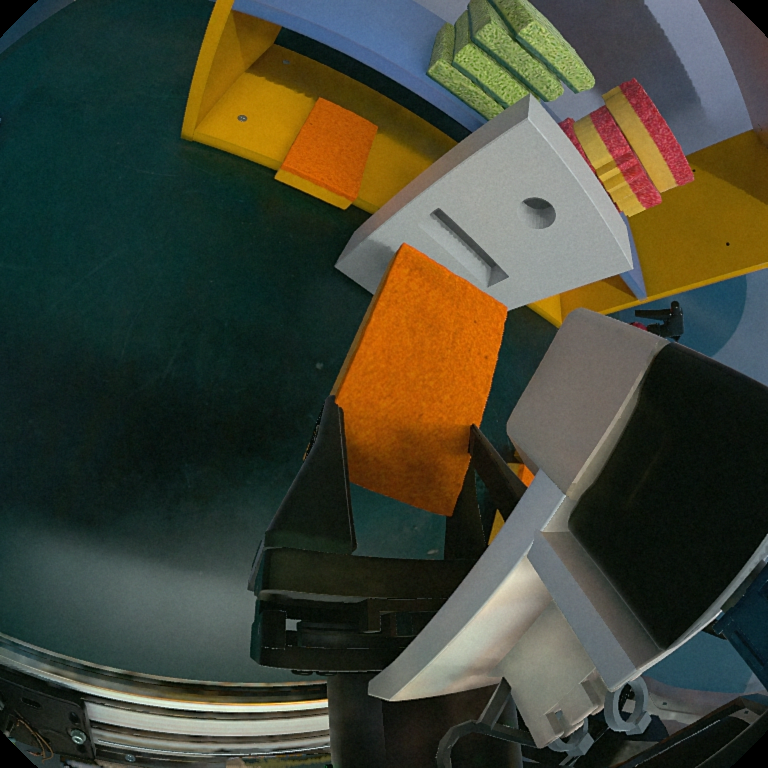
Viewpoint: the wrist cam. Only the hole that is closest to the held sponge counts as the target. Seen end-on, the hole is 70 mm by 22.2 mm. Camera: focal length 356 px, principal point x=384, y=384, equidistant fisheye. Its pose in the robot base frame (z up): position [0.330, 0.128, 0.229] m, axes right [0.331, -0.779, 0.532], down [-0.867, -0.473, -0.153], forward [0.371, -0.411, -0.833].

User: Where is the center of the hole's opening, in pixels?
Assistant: x=465, y=250
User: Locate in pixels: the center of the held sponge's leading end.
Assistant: x=450, y=282
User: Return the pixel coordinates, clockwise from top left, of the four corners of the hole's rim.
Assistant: x=415, y=223, x=438, y=207, x=510, y=277, x=486, y=287
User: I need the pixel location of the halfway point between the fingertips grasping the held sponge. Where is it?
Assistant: x=399, y=420
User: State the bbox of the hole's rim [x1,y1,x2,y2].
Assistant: [415, 207, 510, 287]
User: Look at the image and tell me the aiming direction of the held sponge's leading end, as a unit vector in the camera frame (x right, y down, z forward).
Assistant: [0.34, -0.89, 0.32]
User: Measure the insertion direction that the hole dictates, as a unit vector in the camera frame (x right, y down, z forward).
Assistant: [0.33, -0.87, 0.37]
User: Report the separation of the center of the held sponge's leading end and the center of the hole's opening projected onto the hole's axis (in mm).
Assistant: 45 mm
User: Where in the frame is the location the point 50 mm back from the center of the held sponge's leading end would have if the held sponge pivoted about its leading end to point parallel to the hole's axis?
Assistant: x=425, y=359
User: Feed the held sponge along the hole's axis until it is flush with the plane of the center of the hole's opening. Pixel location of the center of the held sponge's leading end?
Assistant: x=466, y=231
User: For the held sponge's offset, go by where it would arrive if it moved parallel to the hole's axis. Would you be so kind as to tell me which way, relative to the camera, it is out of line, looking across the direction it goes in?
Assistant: Toward the camera
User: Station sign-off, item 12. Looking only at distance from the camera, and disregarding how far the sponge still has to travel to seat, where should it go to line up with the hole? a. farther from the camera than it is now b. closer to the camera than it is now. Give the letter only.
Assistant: a
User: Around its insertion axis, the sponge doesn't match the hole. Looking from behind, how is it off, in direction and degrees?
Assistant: Counter-clockwise by 11°
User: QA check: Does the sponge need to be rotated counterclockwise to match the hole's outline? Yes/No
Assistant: No
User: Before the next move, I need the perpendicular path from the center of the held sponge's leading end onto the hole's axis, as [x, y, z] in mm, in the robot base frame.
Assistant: [0.0, -11.1, -12.7]
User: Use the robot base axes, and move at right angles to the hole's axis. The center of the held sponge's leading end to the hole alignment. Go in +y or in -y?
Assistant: -y
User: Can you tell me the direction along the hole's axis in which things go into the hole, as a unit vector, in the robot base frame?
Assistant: [1.00, 0.00, 0.00]
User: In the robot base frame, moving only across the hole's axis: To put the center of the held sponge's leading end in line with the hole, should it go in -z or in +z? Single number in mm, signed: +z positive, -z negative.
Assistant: -13
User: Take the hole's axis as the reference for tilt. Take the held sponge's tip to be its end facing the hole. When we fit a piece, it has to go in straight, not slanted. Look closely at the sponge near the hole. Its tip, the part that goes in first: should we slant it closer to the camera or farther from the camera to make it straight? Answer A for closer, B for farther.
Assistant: B
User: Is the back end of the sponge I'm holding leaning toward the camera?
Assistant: No.
